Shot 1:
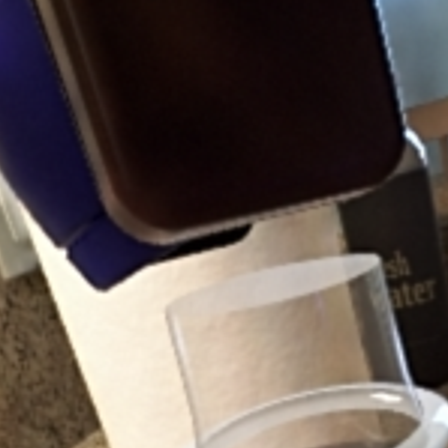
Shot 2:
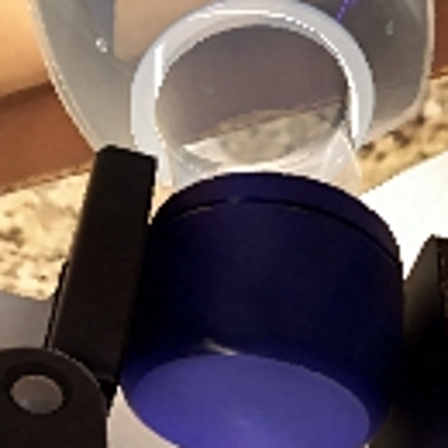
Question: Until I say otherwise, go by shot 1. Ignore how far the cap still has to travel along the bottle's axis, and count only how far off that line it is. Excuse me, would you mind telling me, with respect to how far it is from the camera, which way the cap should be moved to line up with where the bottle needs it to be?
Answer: Farther from the camera

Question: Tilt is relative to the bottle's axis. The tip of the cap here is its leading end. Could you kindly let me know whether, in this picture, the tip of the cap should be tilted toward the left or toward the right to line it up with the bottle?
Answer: The tip should be tilted toward the left.

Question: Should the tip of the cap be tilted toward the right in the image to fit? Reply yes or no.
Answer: no

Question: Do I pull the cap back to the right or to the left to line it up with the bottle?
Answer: right

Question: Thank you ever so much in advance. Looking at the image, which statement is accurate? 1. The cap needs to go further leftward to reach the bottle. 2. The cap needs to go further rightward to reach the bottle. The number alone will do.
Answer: 2

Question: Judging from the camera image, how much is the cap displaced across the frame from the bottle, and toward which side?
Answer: 2.5 mm toward the left
